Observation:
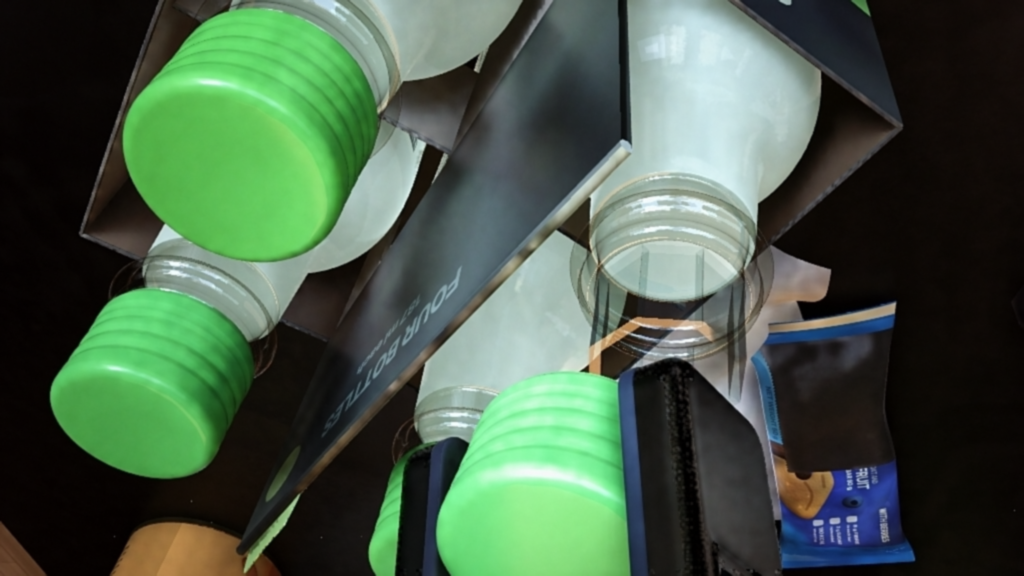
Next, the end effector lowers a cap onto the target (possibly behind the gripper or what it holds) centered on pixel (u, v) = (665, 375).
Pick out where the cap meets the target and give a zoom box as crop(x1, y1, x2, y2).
crop(290, 86, 780, 576)
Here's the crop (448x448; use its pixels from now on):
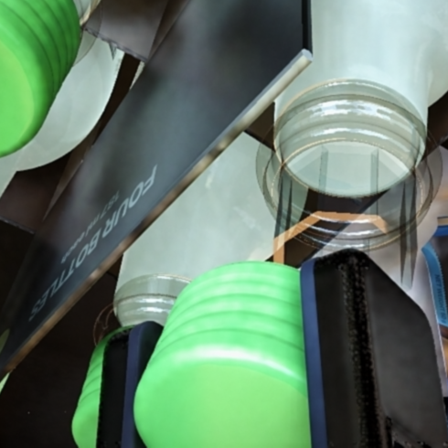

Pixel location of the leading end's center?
(267, 338)

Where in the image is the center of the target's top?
(343, 264)

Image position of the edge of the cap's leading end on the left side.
(171, 321)

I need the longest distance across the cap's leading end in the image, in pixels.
200

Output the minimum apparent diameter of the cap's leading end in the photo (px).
150

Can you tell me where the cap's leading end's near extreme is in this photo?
(274, 258)

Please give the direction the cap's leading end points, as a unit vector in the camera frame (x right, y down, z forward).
[0.25, -0.50, 0.83]

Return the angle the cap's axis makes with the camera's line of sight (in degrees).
42

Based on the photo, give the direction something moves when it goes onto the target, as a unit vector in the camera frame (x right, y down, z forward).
[0.16, -0.65, 0.74]

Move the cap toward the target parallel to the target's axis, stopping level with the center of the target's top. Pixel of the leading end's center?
(276, 266)

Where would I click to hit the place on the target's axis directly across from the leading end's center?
(339, 337)

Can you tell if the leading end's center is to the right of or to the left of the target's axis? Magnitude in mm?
9.0 mm left

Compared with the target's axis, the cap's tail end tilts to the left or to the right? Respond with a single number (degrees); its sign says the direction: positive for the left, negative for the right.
6

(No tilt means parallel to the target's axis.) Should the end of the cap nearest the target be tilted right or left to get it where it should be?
left

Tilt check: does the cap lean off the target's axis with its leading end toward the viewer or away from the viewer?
Away

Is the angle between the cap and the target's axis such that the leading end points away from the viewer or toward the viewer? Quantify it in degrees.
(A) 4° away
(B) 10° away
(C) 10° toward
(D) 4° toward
B

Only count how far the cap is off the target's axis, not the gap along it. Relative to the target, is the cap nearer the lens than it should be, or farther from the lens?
Farther

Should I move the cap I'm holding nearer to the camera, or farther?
I should move it nearer.

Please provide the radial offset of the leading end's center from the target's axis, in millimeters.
9.2

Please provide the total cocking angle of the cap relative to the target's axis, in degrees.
12
